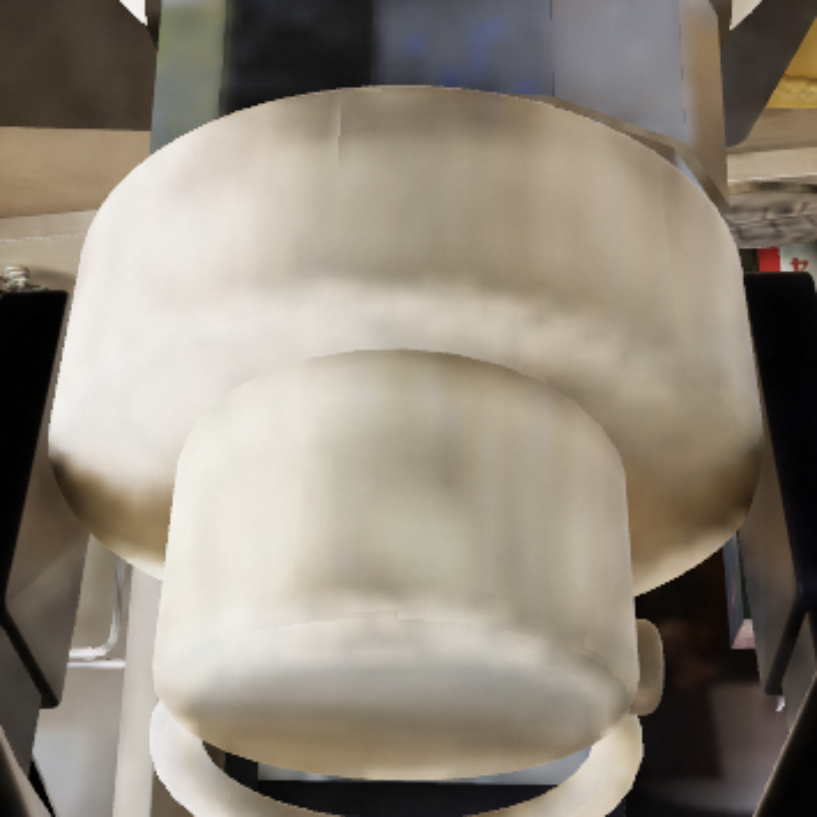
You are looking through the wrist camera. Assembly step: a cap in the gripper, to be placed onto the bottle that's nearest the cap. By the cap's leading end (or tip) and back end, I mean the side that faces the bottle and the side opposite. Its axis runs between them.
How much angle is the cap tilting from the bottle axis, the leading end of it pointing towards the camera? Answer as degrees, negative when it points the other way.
-15
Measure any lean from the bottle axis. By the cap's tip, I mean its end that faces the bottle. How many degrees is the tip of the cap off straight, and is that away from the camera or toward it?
15°, away from the camera
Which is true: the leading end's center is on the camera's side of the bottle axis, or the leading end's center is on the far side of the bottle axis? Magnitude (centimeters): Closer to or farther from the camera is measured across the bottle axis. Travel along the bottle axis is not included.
0.0 cm
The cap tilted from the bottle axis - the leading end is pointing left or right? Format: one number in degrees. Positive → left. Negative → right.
0
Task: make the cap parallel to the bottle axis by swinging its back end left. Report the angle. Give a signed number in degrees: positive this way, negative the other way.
0
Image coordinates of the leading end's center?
(411, 304)
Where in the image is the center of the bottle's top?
(435, 224)
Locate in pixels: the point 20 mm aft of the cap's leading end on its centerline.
(407, 468)
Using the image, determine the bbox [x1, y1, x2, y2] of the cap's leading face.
[82, 78, 740, 458]
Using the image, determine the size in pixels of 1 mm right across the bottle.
9.0
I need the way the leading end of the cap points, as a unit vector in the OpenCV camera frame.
[0.01, -0.83, 0.56]
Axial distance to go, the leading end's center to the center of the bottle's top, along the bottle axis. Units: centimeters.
1.0 cm
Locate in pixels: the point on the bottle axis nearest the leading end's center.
(435, 306)
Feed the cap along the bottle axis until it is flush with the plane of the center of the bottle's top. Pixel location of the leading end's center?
(413, 222)
